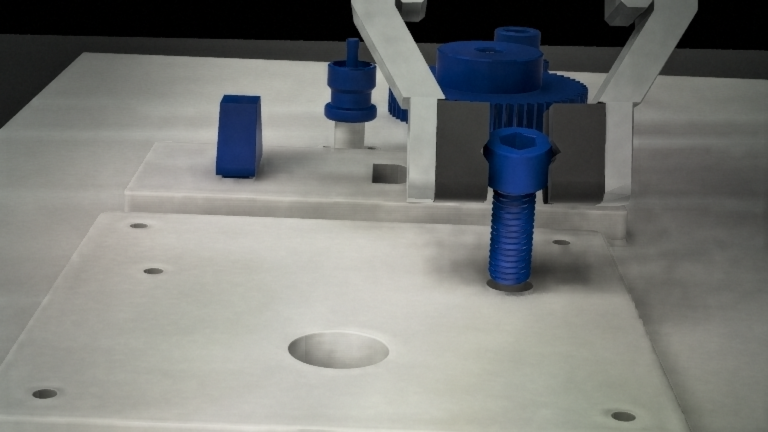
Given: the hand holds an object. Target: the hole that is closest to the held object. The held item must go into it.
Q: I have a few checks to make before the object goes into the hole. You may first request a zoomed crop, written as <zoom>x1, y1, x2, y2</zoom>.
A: <zoom>370, 110, 610, 350</zoom>
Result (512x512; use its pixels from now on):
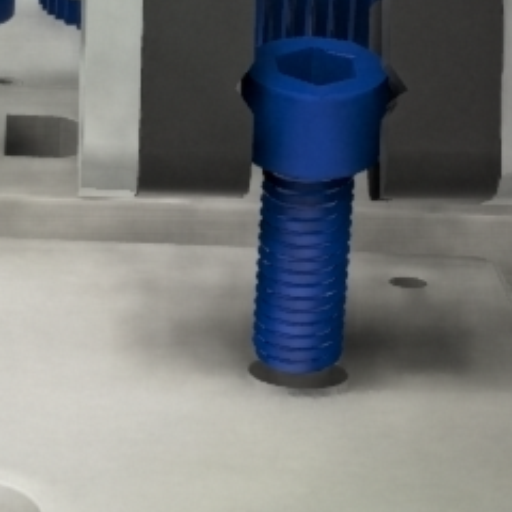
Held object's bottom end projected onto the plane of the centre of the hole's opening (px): [294, 388]
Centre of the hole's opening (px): [298, 371]
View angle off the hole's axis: 71°
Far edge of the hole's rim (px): [299, 355]
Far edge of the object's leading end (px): [298, 327]
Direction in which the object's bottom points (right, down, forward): [-0.02, 0.88, 0.47]
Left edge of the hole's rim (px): [249, 367]

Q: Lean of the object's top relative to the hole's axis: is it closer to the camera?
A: Yes

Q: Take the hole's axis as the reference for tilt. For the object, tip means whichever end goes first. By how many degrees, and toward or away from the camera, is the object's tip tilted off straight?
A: 11 degrees, away from the camera.
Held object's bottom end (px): [297, 350]

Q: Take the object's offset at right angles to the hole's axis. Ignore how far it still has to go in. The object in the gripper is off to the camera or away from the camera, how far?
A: To the camera, 4.8 mm.
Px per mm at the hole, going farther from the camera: 3.5
